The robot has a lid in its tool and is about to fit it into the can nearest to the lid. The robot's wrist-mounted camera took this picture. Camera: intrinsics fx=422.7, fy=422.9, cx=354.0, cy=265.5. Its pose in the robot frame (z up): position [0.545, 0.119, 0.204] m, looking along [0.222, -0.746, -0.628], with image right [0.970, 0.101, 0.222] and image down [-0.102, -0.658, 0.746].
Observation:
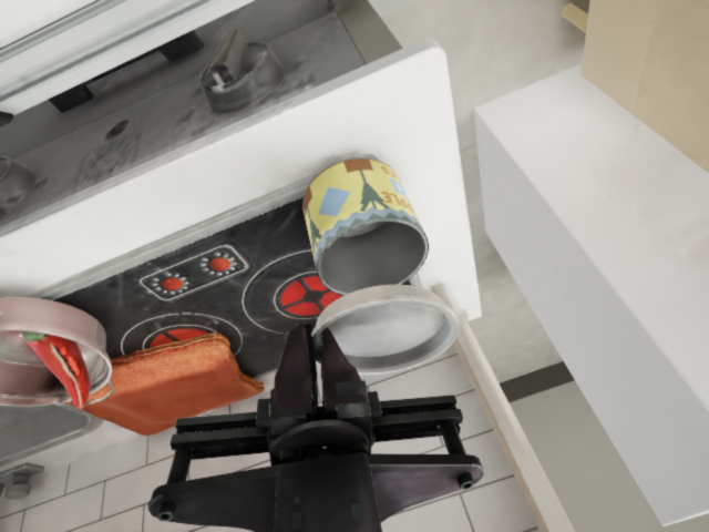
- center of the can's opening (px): [373, 261]
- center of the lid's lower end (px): [381, 322]
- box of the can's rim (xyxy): [320, 221, 424, 294]
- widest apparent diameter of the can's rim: 108 px
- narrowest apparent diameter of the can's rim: 67 px
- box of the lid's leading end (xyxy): [315, 284, 446, 353]
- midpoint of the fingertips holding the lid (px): [315, 344]
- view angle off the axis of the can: 51 deg
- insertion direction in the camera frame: [-0.22, -0.75, 0.63]
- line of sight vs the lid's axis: 60 deg
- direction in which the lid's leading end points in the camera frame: [-0.11, -0.78, 0.62]
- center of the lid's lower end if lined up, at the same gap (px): [399, 336]
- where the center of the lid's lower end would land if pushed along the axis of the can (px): [356, 244]

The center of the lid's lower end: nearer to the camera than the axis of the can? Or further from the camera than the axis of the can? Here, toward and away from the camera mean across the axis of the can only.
nearer

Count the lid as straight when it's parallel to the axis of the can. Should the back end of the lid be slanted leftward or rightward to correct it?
It should be slanted rightward.

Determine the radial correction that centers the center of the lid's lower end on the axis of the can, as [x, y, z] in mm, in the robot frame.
[11.2, -14.7, 0.0]

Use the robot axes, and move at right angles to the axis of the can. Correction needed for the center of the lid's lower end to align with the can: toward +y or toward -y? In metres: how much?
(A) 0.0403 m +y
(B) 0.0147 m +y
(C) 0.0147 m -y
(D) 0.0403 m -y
C

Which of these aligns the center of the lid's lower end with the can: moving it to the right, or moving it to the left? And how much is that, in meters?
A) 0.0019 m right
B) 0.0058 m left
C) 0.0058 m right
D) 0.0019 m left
C

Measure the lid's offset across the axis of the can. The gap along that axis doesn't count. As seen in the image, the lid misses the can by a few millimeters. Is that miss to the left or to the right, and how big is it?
To the left, 5.8 mm

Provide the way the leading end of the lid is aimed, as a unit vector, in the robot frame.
[0.11, 0.04, -0.99]
